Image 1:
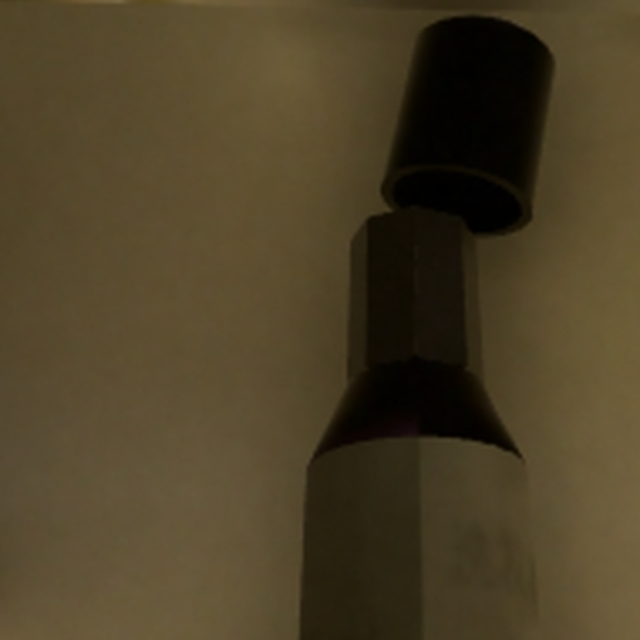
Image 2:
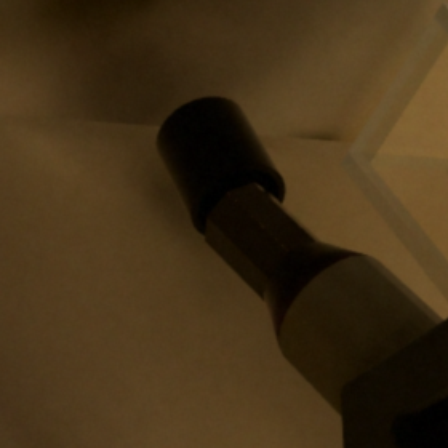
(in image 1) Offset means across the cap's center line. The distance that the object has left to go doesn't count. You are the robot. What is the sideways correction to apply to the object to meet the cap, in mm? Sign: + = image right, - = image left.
+4.6 mm
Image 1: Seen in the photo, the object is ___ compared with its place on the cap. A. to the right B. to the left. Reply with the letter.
B
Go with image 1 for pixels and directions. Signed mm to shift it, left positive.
-4.6 mm
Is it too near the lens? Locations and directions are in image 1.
Yes
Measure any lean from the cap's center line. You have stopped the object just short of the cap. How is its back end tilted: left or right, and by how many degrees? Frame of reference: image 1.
Right, 10.7°
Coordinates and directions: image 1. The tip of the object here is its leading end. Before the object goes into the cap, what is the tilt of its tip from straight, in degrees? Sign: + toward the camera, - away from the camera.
-9.1°
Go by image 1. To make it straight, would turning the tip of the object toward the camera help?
Yes
